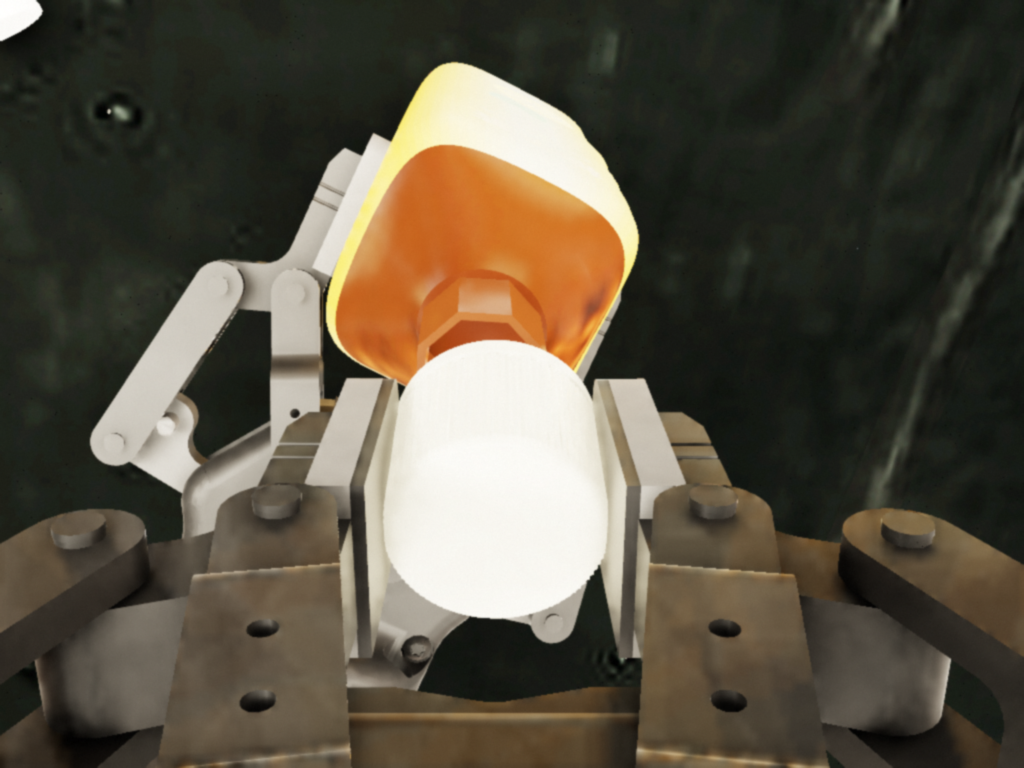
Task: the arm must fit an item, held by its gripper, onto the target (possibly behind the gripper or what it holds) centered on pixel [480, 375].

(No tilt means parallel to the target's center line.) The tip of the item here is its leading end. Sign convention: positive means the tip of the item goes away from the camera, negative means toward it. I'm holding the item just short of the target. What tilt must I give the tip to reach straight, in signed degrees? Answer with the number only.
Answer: 9
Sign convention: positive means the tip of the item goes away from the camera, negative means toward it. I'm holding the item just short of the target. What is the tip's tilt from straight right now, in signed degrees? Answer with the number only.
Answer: -9
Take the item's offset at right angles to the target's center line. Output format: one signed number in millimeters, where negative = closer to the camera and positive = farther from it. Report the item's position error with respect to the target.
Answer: -2
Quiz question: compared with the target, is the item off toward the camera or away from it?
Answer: Toward it
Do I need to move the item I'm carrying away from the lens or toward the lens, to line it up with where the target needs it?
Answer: I need to move it away from the lens.
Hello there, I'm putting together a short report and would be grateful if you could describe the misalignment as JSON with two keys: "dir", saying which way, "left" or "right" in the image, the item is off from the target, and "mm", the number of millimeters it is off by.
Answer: {"dir": "right", "mm": 2}
